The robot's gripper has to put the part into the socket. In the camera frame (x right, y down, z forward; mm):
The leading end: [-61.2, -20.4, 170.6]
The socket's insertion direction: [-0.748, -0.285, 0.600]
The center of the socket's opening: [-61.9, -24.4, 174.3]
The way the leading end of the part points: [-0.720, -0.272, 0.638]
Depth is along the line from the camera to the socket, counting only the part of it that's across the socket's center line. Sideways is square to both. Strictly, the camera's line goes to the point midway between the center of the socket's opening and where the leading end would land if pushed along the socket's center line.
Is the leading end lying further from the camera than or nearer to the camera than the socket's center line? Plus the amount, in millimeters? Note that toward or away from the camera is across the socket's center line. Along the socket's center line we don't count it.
1.8 mm nearer
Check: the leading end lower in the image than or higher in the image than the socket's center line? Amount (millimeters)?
3.5 mm lower
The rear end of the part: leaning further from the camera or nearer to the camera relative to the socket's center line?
nearer
